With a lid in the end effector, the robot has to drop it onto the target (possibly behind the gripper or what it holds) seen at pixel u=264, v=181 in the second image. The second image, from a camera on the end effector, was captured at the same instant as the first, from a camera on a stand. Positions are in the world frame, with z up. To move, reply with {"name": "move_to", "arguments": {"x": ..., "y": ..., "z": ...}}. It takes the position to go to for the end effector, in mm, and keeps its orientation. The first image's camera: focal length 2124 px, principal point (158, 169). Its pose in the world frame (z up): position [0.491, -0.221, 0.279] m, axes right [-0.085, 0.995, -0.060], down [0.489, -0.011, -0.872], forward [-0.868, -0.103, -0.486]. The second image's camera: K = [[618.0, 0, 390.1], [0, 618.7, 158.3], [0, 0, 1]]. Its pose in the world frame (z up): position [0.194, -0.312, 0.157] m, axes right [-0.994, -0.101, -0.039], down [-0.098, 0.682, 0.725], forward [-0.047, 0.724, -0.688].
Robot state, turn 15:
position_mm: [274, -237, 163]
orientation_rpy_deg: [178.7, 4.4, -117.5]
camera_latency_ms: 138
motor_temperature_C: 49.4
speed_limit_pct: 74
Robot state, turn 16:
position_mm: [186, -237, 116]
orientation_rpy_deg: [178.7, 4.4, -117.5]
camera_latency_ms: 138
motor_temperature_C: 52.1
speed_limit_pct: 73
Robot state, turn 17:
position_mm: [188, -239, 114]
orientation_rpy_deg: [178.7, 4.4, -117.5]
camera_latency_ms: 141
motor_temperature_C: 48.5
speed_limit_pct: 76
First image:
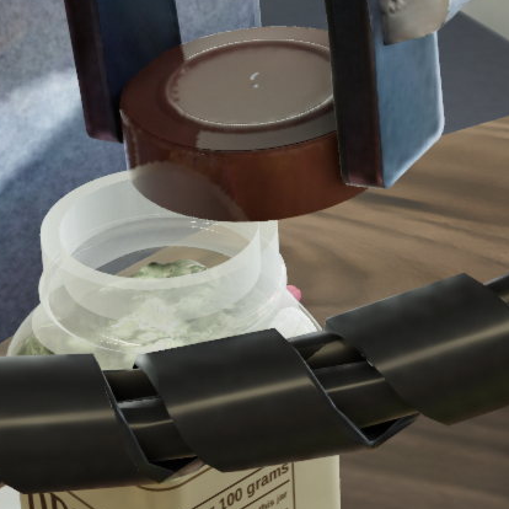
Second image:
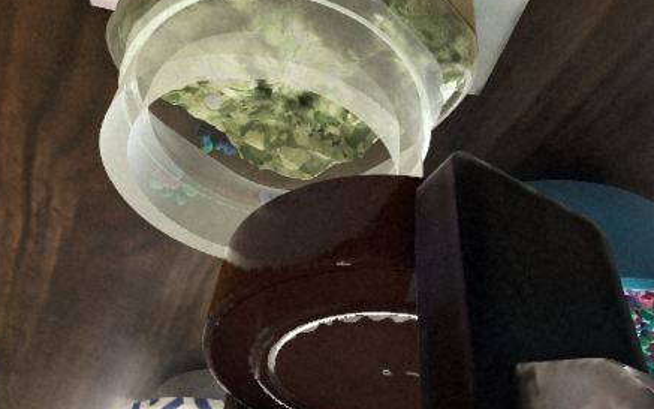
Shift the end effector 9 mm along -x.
{"name": "move_to", "arguments": {"x": 179, "y": -239, "z": 114}}
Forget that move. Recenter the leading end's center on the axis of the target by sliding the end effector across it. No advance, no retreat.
{"name": "move_to", "arguments": {"x": 205, "y": -255, "z": 114}}
